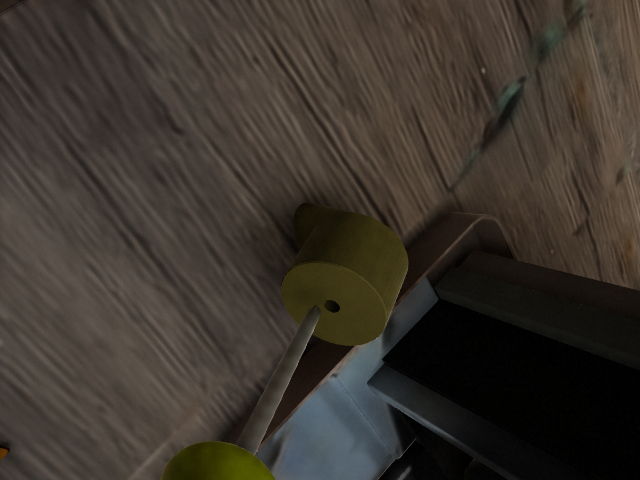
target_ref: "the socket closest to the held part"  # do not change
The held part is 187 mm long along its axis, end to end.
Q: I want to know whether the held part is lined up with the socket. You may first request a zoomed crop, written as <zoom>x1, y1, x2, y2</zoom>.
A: <zoom>240, 270, 370, 400</zoom>
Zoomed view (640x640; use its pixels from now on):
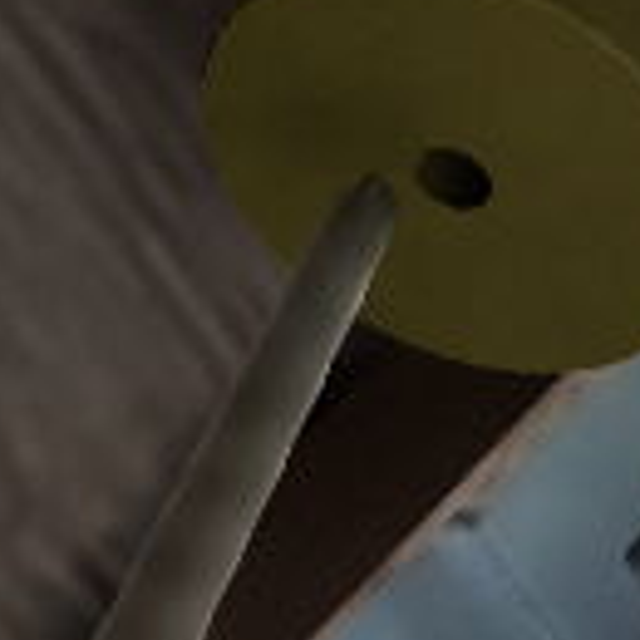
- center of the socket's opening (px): [452, 179]
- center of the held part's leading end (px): [379, 181]
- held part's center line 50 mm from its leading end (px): [216, 509]
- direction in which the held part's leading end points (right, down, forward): [0.18, -0.26, 0.95]
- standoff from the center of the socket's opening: 3.4 mm
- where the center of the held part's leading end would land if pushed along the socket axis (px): [396, 149]
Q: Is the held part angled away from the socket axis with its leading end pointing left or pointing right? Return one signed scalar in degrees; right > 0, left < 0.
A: -1
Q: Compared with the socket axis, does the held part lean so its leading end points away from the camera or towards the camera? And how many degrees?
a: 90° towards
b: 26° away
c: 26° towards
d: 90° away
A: b
